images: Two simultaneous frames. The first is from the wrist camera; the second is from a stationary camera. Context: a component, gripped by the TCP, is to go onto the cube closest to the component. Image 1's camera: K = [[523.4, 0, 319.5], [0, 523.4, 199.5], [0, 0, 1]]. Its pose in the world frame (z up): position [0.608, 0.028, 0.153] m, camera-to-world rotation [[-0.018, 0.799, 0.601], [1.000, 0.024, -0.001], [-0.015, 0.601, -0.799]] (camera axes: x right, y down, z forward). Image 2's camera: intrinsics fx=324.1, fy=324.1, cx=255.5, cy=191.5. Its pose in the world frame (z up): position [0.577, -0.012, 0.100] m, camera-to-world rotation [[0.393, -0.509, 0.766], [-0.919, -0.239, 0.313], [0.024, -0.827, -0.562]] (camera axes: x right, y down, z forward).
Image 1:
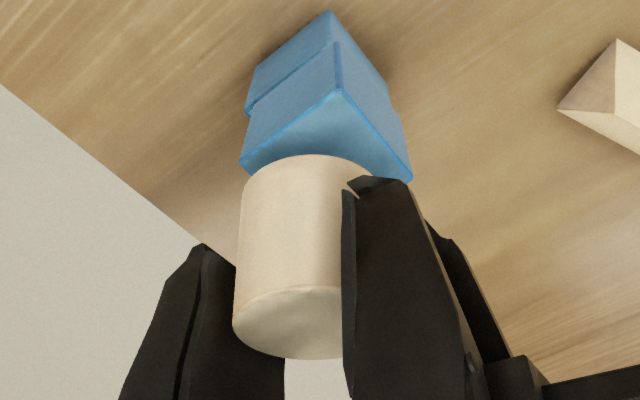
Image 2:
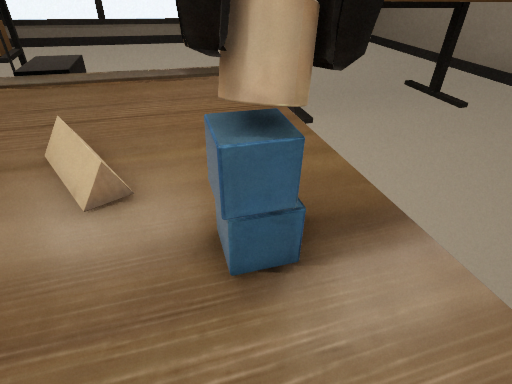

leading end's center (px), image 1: (312, 200)
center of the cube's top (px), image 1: (326, 171)
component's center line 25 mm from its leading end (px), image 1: (314, 308)
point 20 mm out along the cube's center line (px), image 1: (326, 230)
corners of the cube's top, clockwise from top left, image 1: (234, 162), (340, 86), (417, 179), (315, 240)
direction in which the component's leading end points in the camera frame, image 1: [-0.03, -0.78, 0.63]
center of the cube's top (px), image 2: (251, 124)
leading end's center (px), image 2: (262, 101)
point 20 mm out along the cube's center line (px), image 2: (252, 62)
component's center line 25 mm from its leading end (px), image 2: (270, 16)
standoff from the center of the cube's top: 8 mm
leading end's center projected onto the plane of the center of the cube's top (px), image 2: (262, 123)
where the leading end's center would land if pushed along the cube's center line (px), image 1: (313, 180)
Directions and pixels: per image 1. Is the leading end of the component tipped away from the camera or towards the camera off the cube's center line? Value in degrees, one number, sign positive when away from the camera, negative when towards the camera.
-14
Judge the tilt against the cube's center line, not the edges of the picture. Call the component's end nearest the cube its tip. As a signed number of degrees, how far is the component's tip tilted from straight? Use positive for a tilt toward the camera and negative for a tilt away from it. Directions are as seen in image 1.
+14°
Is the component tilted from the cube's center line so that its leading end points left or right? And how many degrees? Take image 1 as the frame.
left, 3°
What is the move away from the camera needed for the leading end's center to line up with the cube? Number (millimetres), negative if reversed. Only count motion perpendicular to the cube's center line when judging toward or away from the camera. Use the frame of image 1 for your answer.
-2
